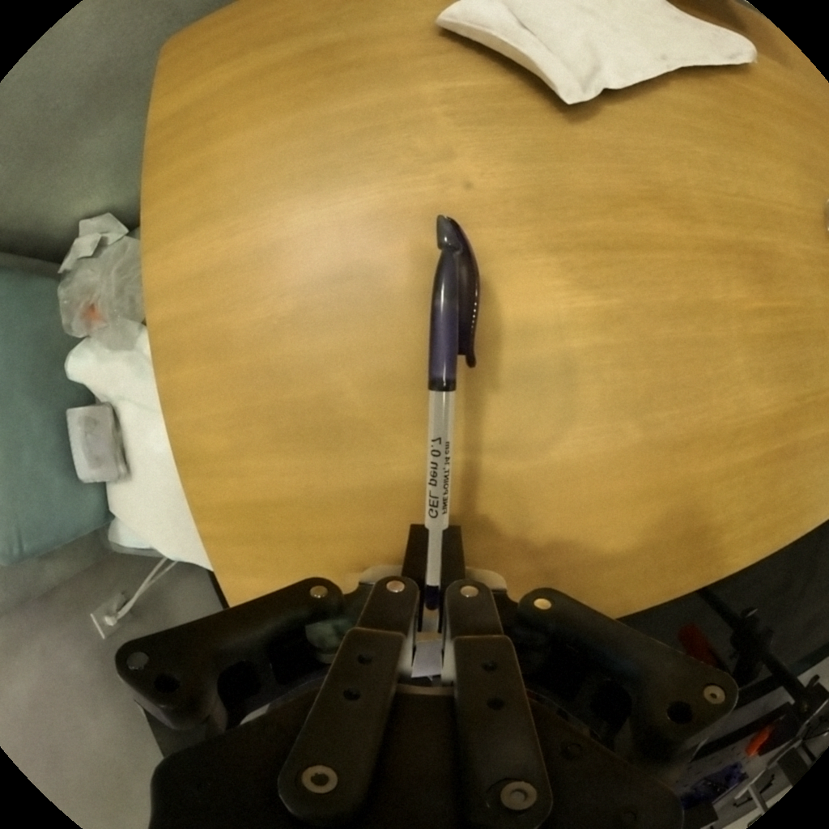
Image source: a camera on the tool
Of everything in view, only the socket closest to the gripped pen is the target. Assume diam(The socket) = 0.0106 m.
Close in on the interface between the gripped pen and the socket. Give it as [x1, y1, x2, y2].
[370, 530, 490, 650]
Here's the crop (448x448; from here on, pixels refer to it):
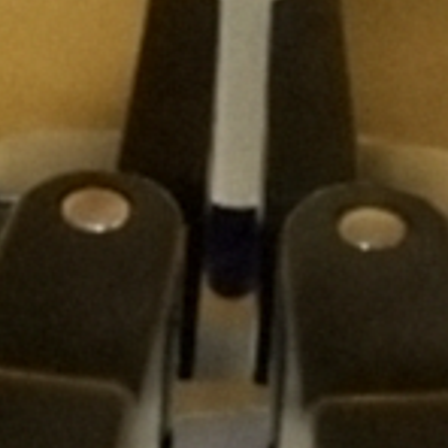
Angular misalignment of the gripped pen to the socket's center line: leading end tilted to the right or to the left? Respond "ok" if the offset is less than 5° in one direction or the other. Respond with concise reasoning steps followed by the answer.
Leading end at [231, 291]
30 mm back along its center line: [246, 62]
If it were straight, that would be at [249, 63]
The difference has a component of 2.9 px to the left
At about 10.14 px/mm, that's 2.9 / 10.14 = 0.3 mm
Its back end leans asin(0.3 / 30) = 1° that way, so its leading end points to the right
Final answer: ok
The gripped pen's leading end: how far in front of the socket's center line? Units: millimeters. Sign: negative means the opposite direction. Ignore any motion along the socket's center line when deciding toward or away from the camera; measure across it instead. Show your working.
Leading end at [231, 291], socket at [209, 349]
Gap along the axis ≈ 3.6 mm
Pushed straight in, it lands at [229, 315]
Its miss has a component of 35.4 px away from the viewer
Scale that way ≈ 5.88 px/mm
Offset = 35.4 / 5.88 = 6.0 mm
Final answer: -6.0
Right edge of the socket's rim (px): [259, 352]
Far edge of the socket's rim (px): [212, 318]
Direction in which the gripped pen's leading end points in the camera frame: [-0.03, 0.98, 0.17]
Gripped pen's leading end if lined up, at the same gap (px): [211, 325]
